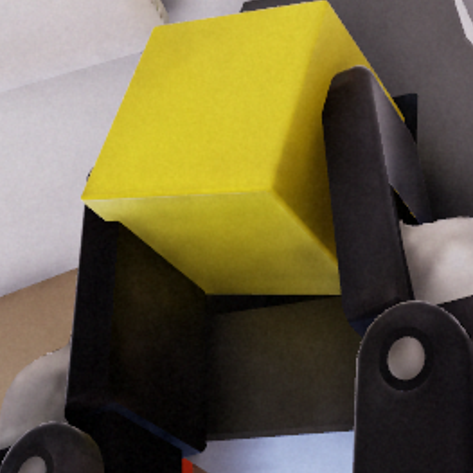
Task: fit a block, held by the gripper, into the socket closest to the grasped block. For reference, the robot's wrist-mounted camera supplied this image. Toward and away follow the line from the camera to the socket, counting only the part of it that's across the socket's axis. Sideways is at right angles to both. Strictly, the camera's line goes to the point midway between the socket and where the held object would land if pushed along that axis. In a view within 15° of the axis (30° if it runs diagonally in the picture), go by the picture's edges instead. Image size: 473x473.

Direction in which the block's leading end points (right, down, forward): [0.42, 0.62, 0.66]
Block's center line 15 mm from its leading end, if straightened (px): (257, 153)
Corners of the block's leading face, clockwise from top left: (247, 128), (406, 117), (368, 301), (193, 295)
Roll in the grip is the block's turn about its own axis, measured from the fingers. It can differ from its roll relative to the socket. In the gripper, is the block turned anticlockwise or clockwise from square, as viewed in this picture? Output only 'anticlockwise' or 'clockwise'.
clockwise
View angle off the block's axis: 41.4°
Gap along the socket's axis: 1.0 mm
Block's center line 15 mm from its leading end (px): (255, 153)
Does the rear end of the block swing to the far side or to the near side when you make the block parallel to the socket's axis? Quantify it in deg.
1.1° to the near side
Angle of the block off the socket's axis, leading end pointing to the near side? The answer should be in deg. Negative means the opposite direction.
1.1
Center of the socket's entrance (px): (315, 199)
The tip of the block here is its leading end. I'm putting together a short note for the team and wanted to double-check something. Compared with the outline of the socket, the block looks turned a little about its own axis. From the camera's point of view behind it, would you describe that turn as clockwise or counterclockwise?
Clockwise
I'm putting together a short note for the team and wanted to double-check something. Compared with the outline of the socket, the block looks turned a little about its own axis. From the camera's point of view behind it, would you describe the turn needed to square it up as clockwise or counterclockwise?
Counterclockwise
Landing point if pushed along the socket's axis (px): (304, 208)
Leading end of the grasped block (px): (301, 205)
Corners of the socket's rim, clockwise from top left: (235, 129), (417, 92), (415, 289), (204, 315)
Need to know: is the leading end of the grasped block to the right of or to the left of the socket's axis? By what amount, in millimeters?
2.1 mm left
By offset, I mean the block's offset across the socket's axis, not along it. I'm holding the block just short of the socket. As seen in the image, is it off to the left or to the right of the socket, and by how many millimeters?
To the left, 2.1 mm
